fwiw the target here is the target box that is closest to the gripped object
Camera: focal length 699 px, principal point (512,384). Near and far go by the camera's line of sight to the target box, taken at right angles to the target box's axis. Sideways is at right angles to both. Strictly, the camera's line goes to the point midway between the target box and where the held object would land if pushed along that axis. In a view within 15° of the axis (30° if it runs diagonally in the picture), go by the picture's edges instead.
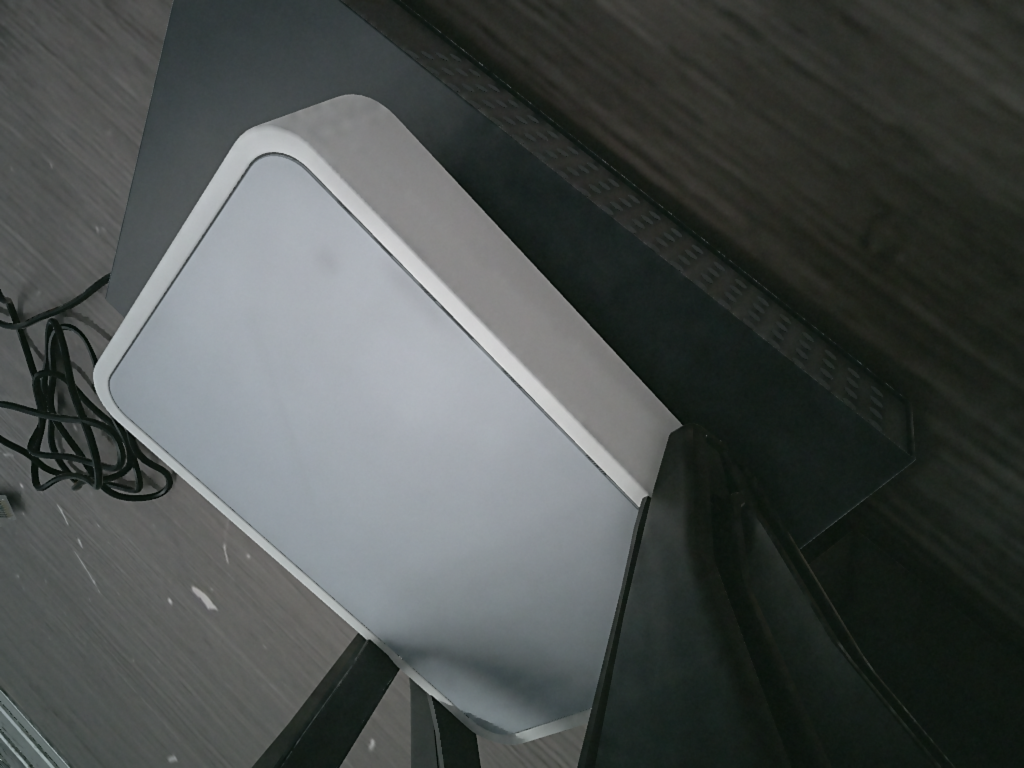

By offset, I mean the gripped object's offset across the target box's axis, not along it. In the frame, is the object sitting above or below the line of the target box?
Below

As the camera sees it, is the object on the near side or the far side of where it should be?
the near side

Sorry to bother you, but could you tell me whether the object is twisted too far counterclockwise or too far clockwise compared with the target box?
Clockwise

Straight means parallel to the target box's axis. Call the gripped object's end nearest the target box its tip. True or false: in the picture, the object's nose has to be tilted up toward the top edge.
False

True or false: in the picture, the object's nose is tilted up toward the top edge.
True
